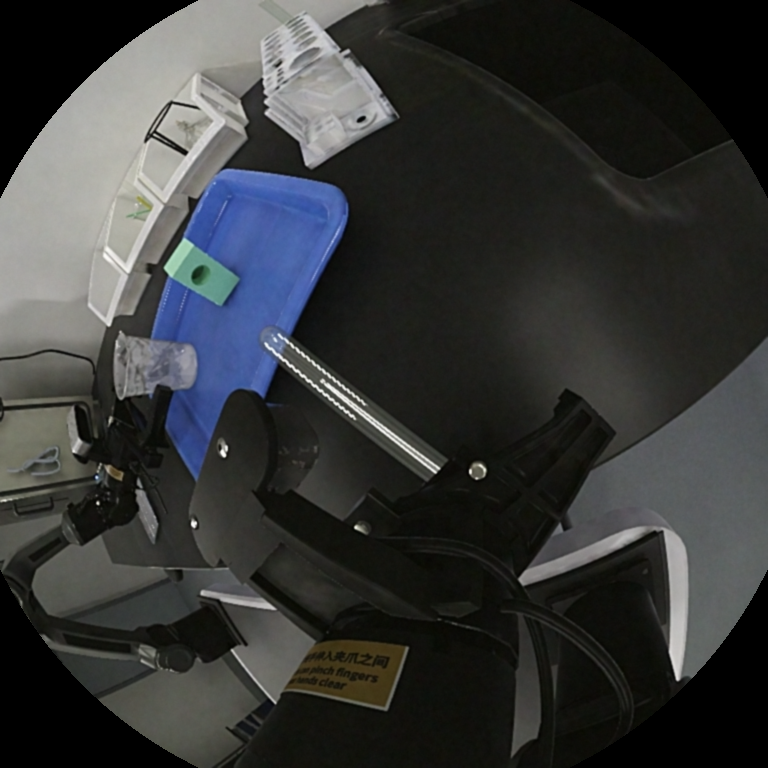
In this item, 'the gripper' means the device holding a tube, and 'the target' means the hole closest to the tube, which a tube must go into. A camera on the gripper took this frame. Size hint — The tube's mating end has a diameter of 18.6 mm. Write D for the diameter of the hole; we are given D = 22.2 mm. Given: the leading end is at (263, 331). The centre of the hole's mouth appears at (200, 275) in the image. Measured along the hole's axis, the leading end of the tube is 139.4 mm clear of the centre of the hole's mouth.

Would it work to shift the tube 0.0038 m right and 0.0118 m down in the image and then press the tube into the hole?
No. Tilt the tube's tail end 5.6° left and 15.8° up in the image, pivoting on its leading end. Then make that move, and push it straight in.
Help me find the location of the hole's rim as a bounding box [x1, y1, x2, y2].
[191, 265, 210, 285]
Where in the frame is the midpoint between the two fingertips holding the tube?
(455, 472)
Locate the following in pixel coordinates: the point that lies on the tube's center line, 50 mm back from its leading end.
(318, 377)
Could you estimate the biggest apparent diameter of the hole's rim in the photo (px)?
22 px
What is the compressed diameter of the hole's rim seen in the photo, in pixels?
18 px
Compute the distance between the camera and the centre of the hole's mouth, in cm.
32.1 cm
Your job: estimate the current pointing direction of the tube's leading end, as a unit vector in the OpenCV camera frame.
[-0.79, -0.61, 0.06]
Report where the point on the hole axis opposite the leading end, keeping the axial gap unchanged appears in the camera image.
(272, 339)
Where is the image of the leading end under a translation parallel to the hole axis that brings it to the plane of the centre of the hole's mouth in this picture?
(193, 268)
